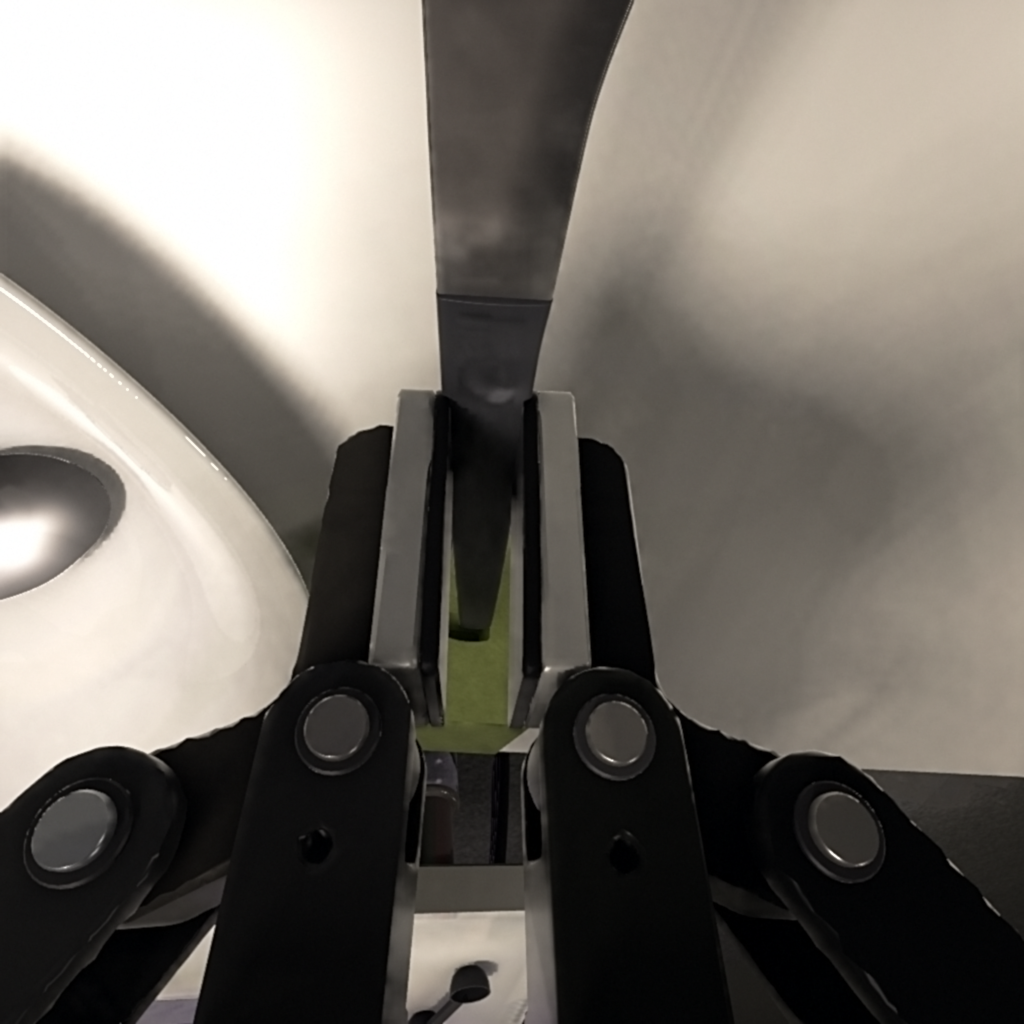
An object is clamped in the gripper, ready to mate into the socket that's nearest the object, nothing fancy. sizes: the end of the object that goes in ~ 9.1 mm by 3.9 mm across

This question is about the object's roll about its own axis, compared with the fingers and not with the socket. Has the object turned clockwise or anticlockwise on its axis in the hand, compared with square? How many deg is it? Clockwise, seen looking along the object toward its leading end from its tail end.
clockwise, 0.5°
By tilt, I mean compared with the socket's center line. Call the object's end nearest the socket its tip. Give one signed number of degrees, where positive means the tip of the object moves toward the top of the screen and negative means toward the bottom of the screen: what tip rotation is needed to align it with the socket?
-5.6
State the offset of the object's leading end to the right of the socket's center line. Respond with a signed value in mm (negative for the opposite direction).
+1.5
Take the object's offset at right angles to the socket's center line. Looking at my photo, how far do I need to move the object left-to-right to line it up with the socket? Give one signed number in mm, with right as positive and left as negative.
-1.5 mm
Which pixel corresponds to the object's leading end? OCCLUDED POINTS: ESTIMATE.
(475, 623)
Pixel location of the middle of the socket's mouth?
(466, 627)
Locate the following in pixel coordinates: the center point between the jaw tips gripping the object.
(485, 437)
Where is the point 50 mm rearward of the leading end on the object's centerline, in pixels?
(480, 545)
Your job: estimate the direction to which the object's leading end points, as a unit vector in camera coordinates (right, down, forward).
[-0.08, 0.47, 0.88]
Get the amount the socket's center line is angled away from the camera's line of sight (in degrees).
25.4°
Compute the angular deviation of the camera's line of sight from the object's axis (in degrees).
17.3°
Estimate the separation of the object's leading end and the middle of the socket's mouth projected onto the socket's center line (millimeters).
4.0 mm
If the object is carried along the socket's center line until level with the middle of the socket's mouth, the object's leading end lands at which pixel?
(471, 628)
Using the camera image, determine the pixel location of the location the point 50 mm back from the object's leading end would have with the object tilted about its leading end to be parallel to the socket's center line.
(535, 528)
